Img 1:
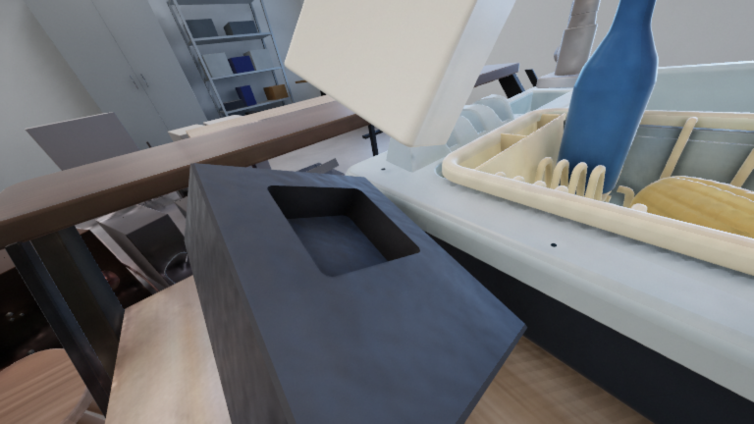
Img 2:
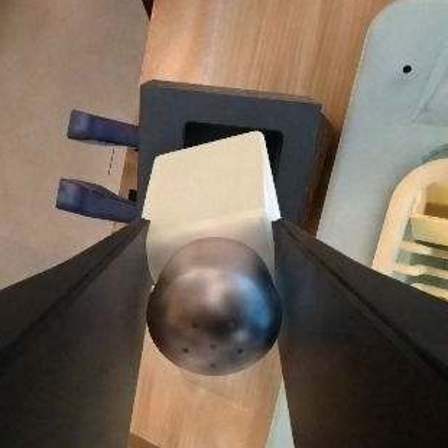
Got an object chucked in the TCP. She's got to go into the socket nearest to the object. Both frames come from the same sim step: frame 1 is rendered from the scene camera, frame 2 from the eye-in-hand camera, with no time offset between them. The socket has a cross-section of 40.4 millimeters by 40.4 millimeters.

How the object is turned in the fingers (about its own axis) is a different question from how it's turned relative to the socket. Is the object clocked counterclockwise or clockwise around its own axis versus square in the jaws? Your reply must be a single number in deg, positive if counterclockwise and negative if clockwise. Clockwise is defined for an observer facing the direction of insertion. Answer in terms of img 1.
15

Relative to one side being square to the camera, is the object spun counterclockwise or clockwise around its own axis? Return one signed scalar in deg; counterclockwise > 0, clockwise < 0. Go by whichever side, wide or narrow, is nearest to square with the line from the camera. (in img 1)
-26

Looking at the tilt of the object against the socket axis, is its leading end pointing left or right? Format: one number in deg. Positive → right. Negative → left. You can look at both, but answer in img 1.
-1

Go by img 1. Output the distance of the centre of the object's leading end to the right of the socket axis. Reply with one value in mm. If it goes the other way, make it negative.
-4.7

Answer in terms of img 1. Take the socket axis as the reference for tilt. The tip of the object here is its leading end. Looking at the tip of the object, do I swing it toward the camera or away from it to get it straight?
Toward

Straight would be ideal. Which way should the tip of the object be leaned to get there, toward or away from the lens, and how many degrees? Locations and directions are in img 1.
Toward the lens, 2°

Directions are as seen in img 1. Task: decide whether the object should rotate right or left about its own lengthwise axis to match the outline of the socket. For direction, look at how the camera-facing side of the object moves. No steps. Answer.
left
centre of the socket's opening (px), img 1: [347, 219]
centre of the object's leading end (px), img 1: [376, 113]
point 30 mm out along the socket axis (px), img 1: [385, 135]
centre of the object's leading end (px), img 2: [220, 193]
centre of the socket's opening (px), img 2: [228, 175]
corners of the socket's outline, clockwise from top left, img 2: [182, 120], [284, 131], [268, 225], [176, 215]
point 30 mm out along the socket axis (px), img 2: [229, 199]
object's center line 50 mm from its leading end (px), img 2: [217, 269]
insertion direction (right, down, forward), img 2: [0.03, -0.40, 0.92]
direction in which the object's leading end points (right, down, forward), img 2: [0.04, -0.43, 0.90]
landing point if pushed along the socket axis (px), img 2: [220, 167]
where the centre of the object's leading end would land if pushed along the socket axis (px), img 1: [334, 214]

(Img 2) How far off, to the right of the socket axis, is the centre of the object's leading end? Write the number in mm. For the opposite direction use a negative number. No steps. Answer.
-2.9

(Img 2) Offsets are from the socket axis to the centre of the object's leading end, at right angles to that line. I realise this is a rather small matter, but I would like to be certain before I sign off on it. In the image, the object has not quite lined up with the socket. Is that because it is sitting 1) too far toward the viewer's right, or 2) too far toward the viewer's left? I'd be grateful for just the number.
2
